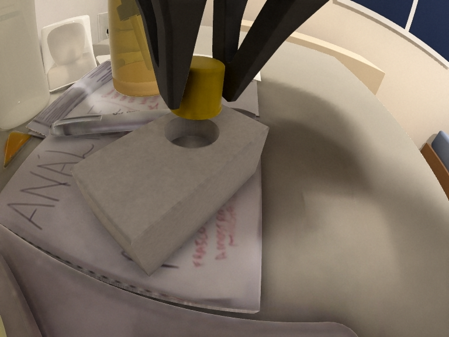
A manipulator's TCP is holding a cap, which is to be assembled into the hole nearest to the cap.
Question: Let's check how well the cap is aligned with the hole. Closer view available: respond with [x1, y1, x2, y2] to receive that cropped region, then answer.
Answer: [130, 50, 280, 200]
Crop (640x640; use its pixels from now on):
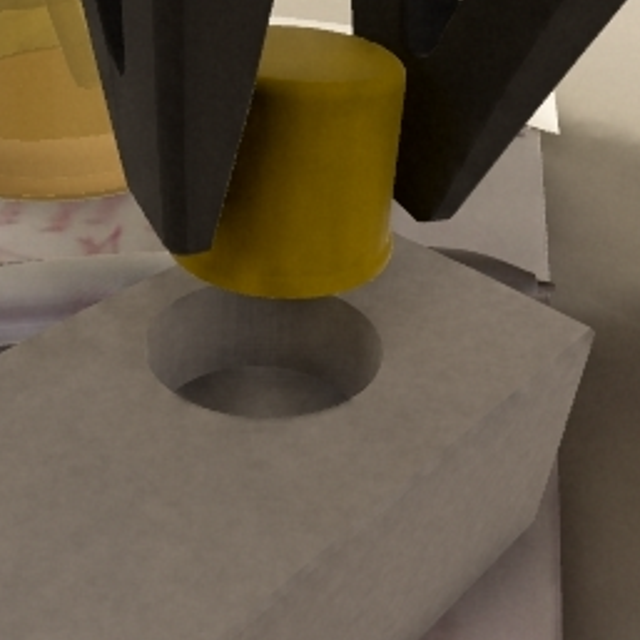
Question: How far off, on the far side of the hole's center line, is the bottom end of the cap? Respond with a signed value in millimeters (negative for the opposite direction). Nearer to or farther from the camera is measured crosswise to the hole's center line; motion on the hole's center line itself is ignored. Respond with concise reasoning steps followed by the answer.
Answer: Leading end at [278, 239], hole at [264, 341]
Gap along the axis ≈ 8.3 mm
Pushed straight in, it lands at [274, 310]
Its miss has a component of 31.5 px away from the camera
Scale that way ≈ 5.62 px/mm
Offset = 31.5 / 5.62 = 5.6 mm
Answer: 5.6
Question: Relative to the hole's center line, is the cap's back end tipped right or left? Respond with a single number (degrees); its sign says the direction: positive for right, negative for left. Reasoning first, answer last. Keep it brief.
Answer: Leading end at [278, 239]
10 mm back along its center line: [288, 144]
If it were straight, that would be at [286, 144]
The difference has a component of 2.0 px right
At about 11.04 px/mm, that's 2.0 / 11.04 = 0.2 mm
Its back end leans asin(0.2 / 10) = 1° that way, so its leading end points left
Answer: 1
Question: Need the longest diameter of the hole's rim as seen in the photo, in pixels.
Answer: 239 px
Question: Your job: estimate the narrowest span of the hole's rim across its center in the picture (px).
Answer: 138 px
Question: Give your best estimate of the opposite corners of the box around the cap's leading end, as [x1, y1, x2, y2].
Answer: [165, 190, 391, 299]
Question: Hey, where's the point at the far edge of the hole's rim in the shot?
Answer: [268, 280]
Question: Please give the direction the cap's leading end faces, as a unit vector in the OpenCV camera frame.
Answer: [-0.15, 0.70, 0.70]
